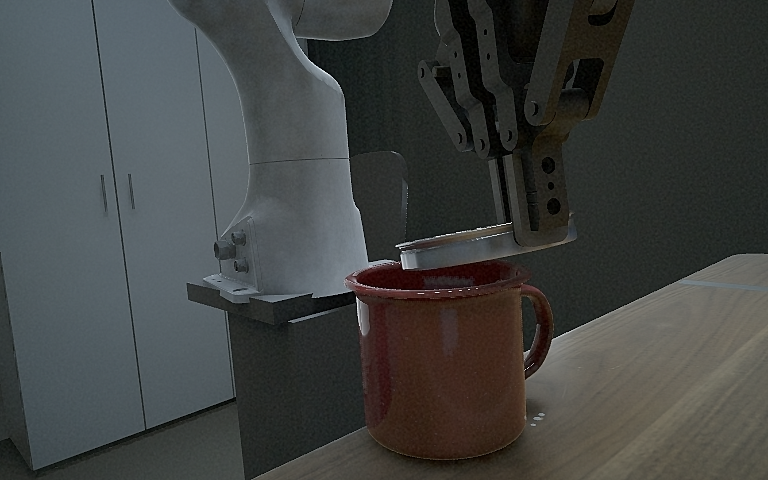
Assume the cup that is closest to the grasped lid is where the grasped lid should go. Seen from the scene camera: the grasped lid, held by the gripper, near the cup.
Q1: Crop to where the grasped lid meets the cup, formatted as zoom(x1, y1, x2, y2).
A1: zoom(210, 10, 680, 480)
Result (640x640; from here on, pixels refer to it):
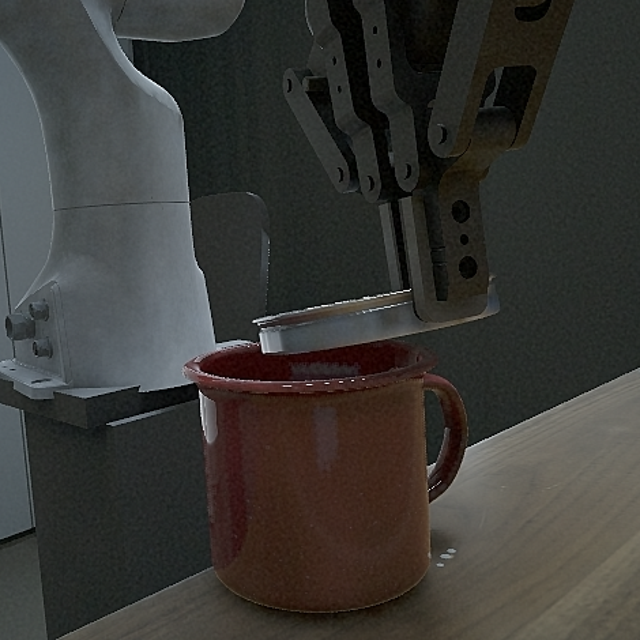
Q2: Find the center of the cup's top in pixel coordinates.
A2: (307, 355)
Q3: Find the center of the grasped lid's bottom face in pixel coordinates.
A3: (378, 333)
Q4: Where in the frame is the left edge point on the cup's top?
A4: (184, 361)
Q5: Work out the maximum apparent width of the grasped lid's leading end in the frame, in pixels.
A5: 241 px
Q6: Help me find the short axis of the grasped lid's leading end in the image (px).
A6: 14 px
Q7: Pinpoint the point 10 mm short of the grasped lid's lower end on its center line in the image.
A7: (372, 305)
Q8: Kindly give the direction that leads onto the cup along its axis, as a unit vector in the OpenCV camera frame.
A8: [0.07, 0.99, 0.11]
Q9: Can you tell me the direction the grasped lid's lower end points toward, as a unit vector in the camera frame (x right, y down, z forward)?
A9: [0.19, 0.98, -0.01]
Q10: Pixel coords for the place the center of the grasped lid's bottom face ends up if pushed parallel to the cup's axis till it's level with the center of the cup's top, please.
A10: (379, 354)
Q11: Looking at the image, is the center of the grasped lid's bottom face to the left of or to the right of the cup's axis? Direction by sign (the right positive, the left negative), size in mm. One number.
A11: 25.9
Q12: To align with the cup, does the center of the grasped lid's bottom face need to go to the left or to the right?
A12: Left
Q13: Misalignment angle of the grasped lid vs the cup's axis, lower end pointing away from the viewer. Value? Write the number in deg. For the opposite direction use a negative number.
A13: -6
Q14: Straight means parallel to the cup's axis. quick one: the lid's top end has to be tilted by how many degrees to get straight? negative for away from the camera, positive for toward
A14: +6°
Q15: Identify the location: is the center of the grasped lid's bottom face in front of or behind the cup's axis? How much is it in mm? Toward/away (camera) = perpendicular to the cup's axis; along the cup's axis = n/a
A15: Hard to tell from this view: probably between 7.0 mm in front and 5.0 mm behind. I'd look again from closer, or from another side.
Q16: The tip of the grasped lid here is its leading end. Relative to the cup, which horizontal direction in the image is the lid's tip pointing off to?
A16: Right
